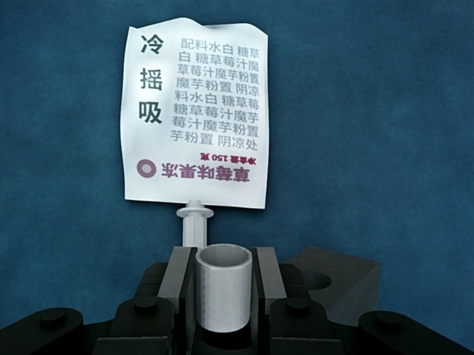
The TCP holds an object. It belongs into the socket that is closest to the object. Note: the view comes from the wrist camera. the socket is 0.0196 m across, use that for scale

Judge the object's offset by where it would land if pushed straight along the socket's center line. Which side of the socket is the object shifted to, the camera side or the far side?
The camera side, 8.4 mm.
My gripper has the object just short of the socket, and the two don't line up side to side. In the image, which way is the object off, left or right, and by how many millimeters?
Left, 2.6 mm
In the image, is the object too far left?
Yes
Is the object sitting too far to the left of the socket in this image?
Yes
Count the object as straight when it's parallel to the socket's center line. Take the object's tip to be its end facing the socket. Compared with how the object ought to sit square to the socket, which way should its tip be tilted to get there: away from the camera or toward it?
Toward it
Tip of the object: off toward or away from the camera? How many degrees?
Away, 5.2°
